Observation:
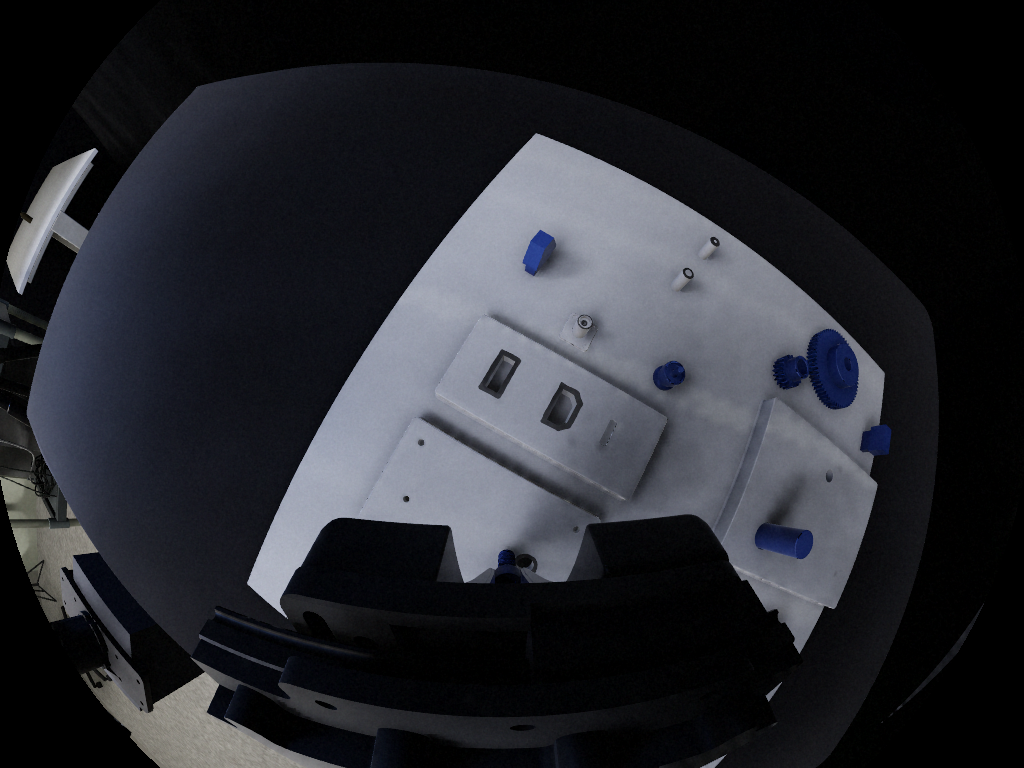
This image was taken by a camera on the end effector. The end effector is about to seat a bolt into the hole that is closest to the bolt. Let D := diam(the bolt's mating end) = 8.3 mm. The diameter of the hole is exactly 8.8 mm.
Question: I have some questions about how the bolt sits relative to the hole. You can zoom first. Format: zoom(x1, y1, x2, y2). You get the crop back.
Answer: zoom(460, 500, 560, 600)
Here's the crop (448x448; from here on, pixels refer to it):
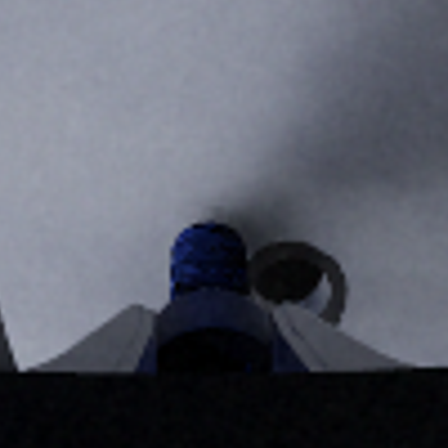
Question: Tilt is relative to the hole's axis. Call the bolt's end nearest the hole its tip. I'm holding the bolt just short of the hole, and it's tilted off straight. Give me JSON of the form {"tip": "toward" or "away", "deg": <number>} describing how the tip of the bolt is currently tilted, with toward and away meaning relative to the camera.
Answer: {"tip": "toward", "deg": 12}
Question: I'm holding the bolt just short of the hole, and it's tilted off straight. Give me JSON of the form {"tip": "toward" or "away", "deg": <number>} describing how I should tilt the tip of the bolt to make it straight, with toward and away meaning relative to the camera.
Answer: {"tip": "away", "deg": 12}
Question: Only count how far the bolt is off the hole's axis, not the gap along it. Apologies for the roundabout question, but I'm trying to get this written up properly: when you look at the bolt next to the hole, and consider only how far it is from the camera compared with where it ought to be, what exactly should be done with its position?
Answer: Move it farther from the camera
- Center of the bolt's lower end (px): (208, 251)
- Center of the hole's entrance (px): (291, 293)
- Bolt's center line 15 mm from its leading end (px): (210, 316)
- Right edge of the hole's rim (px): (330, 287)
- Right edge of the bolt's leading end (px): (245, 246)
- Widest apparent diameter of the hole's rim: 78 px
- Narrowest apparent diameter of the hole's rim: 71 px
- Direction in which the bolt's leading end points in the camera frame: [-0.03, -0.01, 1.00]
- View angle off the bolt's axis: 28°
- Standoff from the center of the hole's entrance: 0.1 cm
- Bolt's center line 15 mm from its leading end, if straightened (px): (211, 289)
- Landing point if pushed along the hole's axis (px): (208, 248)
